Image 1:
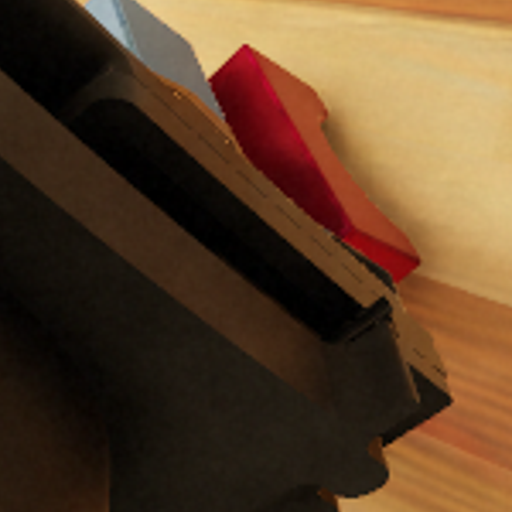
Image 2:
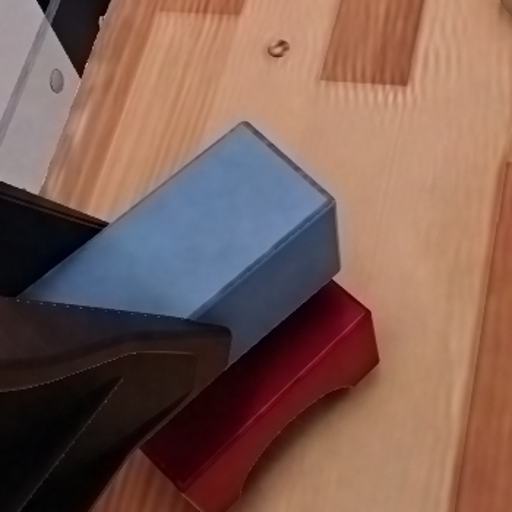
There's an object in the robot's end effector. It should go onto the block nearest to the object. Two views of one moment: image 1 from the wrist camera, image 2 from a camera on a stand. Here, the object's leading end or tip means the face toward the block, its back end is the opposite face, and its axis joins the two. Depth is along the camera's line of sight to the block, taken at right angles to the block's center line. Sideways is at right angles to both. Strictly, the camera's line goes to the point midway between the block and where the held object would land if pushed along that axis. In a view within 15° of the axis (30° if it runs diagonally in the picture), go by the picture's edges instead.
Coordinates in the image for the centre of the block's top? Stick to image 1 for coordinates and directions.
[245, 169]
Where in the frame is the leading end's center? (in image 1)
[183, 171]
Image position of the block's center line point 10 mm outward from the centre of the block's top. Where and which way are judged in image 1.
[215, 153]
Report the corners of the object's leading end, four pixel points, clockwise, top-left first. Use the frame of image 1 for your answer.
[107, 115], [192, 42], [282, 242], [172, 322]
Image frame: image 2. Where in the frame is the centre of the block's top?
[237, 359]
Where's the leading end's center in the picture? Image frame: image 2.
[202, 315]
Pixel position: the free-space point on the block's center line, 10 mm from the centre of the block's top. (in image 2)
[226, 340]
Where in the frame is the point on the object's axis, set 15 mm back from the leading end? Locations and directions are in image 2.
[187, 283]
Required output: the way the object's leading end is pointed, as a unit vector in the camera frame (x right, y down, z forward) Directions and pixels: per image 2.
[0.07, 0.36, 0.93]
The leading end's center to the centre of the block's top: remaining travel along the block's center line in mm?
13 mm
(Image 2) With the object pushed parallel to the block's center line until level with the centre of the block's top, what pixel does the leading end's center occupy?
[216, 340]
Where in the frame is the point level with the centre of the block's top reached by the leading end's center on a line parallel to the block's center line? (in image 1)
[222, 190]
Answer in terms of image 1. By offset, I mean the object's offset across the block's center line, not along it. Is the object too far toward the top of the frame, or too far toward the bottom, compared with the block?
Too far toward the bottom
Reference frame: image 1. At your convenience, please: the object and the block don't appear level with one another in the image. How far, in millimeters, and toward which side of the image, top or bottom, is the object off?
Toward the bottom, 6 mm
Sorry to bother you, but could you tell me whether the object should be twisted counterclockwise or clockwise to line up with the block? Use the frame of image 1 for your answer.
Counterclockwise
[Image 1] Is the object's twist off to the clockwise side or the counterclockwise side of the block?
clockwise
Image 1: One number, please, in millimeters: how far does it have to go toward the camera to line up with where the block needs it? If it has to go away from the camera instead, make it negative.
+3 mm
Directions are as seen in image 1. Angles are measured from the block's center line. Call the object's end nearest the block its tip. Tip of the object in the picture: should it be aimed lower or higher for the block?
higher
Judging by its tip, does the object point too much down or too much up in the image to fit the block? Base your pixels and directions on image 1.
down
